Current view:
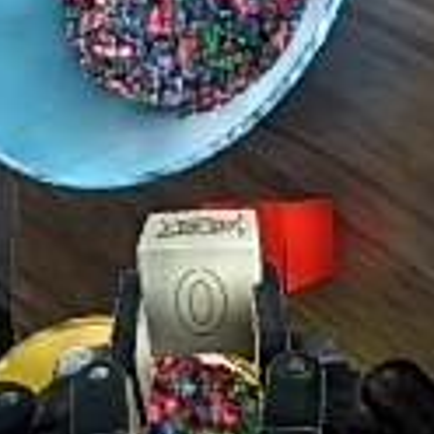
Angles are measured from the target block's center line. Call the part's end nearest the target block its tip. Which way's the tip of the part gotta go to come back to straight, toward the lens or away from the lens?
Toward

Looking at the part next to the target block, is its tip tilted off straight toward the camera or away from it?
Its tip is tilted off away from the camera.

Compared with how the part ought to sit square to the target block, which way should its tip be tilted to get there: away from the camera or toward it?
Toward it

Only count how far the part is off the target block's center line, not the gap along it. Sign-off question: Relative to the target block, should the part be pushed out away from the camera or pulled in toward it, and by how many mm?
In toward the camera, 1.8 mm

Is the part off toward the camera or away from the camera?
away from the camera

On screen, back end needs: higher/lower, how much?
Higher, 20°

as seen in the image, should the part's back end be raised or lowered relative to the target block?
it should be raised.
